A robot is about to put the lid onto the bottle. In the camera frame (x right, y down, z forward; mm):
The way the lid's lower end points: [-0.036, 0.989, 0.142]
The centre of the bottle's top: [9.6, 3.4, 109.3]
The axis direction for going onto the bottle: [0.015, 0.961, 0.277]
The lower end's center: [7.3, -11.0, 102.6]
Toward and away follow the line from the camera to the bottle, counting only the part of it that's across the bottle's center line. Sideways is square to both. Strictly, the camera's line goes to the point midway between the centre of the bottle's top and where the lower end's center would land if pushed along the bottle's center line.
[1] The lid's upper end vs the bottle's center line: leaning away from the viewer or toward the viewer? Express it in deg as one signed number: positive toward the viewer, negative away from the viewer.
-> -8
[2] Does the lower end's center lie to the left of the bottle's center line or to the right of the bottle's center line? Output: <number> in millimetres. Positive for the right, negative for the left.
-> -1.8
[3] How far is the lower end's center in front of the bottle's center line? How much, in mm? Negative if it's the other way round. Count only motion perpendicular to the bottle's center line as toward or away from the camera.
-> 2.6
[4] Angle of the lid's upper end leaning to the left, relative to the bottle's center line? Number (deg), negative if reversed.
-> -2
